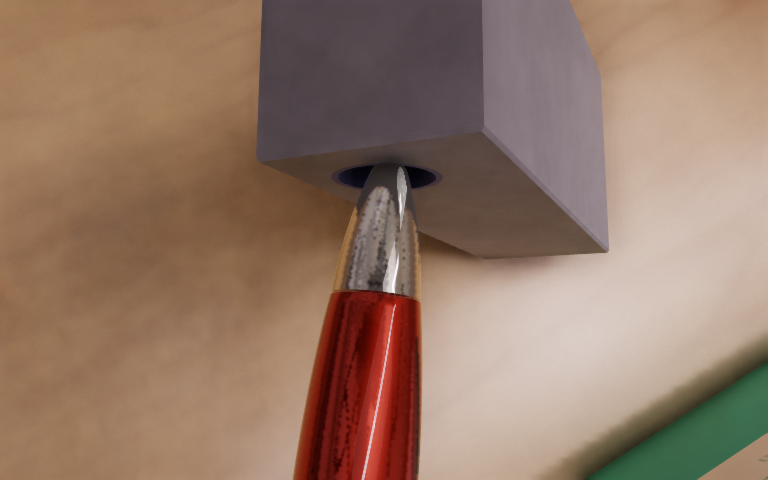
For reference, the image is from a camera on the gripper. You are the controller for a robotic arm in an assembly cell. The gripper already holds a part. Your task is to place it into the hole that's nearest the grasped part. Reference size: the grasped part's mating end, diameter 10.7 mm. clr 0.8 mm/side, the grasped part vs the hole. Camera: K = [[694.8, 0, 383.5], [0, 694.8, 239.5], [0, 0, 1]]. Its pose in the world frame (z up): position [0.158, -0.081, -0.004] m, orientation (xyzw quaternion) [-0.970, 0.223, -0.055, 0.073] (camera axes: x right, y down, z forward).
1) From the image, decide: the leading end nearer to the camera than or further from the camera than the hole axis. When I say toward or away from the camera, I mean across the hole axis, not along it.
nearer

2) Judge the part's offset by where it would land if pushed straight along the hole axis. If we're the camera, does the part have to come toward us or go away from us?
away from us

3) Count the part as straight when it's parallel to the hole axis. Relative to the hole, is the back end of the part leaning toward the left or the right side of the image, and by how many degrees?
Toward the left side, 5 degrees

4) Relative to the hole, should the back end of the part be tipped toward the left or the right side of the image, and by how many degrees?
Toward the right side, 5 degrees

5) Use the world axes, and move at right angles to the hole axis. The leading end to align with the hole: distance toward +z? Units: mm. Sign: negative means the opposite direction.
-7.3

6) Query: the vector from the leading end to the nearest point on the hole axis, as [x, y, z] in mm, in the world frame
[0.2, -0.1, -7.3]

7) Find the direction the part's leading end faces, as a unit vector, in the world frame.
[0.53, 0.85, -0.03]
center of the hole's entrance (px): (386, 178)
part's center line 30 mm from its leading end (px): (362, 437)
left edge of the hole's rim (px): (337, 178)
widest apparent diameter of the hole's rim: 98 px
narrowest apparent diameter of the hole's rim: 25 px
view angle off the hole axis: 75°
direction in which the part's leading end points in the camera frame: [0.10, -0.97, 0.20]
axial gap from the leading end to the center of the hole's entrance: 0.5 mm
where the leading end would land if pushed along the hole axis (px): (390, 162)
